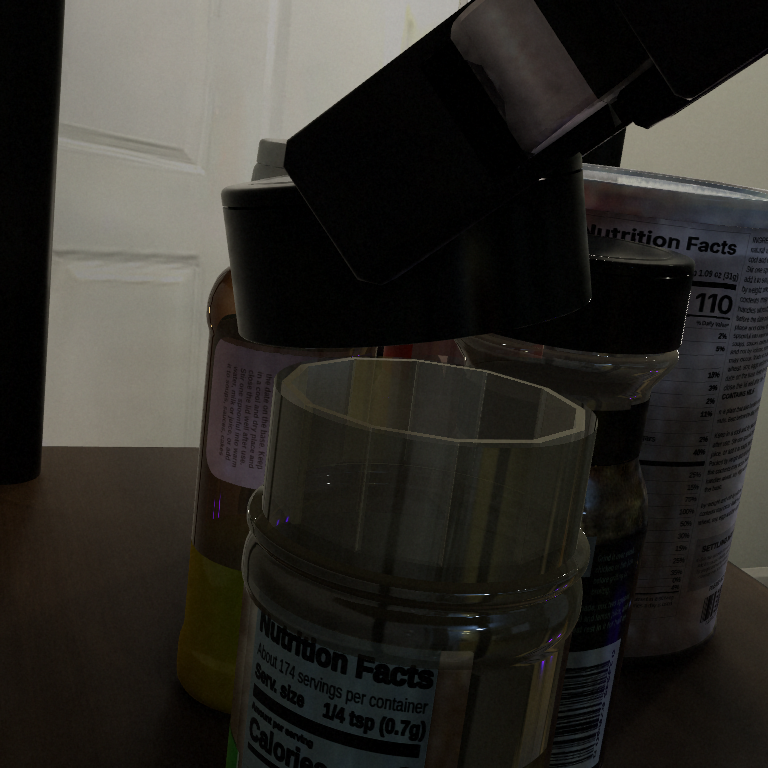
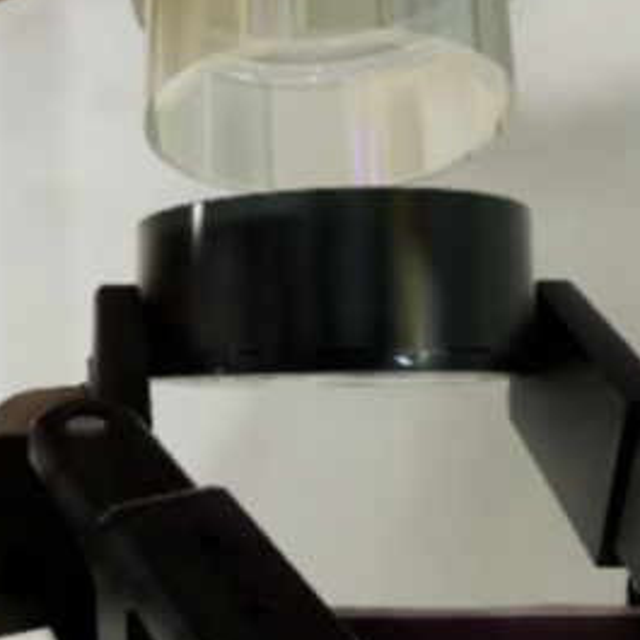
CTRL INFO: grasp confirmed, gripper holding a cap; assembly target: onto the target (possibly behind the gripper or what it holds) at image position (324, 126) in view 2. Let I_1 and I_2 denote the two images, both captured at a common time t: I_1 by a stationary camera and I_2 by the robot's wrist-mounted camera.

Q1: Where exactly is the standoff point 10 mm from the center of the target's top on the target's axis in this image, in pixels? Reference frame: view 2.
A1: (327, 192)
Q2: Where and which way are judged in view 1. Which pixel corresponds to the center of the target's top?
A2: (435, 395)
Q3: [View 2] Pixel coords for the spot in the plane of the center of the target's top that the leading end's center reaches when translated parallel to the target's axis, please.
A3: (323, 142)
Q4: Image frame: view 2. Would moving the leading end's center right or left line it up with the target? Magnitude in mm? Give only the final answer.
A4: 0 mm
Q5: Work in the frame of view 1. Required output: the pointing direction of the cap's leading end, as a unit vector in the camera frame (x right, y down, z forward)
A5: [0.10, 0.97, 0.21]
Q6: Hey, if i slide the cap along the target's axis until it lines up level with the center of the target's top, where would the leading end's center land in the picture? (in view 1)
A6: (403, 390)
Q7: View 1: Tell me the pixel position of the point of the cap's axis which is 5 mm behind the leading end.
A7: (410, 280)
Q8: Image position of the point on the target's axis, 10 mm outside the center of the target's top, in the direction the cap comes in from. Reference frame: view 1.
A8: (444, 333)
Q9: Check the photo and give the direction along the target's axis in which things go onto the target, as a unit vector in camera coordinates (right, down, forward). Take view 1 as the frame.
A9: [-0.12, 0.96, 0.24]
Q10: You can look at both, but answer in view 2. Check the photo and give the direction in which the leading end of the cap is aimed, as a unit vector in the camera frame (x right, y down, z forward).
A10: [-0.01, -1.00, 0.08]
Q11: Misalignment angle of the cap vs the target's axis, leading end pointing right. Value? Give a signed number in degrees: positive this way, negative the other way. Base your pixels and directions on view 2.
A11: +1
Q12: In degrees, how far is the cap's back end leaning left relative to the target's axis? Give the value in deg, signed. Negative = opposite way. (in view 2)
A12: +1
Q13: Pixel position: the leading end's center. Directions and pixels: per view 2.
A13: (326, 223)
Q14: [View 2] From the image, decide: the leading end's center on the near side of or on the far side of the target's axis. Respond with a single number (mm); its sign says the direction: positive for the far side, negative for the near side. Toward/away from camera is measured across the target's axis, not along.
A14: +5
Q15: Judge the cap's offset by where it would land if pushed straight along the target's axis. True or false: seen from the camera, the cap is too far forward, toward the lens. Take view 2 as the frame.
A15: False
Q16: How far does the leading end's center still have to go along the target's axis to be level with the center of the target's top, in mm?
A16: 13 mm
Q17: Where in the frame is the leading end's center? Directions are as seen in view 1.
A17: (414, 312)
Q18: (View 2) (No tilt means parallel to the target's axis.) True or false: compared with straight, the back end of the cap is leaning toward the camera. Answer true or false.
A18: false
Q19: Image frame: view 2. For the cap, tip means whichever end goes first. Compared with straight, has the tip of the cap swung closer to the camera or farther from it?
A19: closer
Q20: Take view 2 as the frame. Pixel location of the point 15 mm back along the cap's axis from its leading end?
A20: (329, 330)
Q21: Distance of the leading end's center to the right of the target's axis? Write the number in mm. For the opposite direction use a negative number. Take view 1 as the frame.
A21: -5
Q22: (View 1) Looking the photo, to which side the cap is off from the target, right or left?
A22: Left
